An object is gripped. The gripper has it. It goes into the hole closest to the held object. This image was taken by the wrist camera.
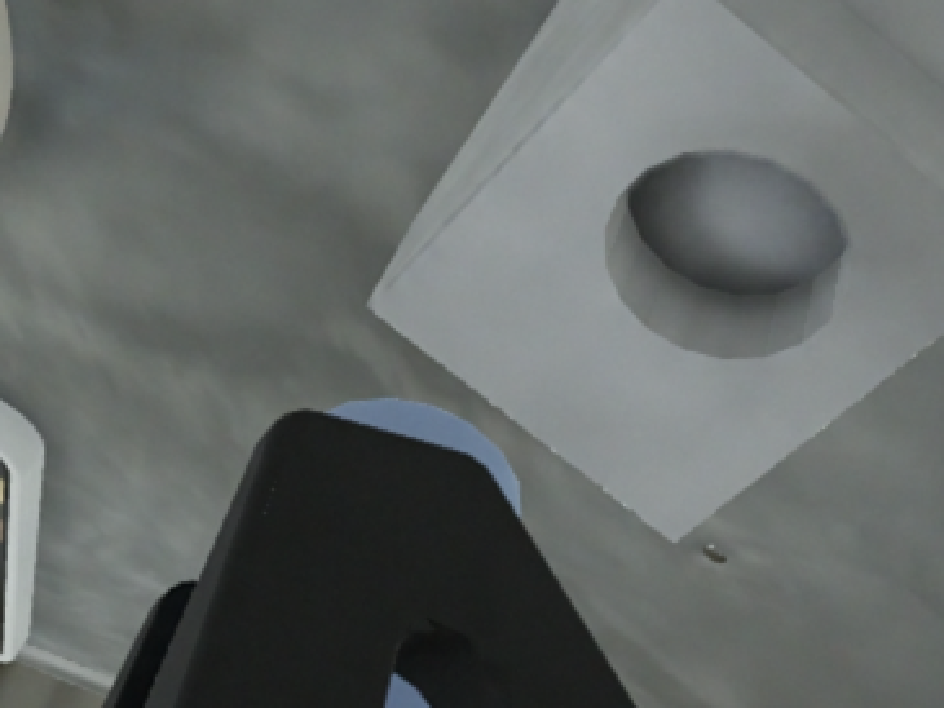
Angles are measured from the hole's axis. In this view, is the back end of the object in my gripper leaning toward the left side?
No

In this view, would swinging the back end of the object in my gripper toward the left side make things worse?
No

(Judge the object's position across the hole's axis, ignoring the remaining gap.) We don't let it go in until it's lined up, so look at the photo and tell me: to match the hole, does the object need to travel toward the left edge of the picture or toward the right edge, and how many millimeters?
Toward the right edge, 17.0 mm
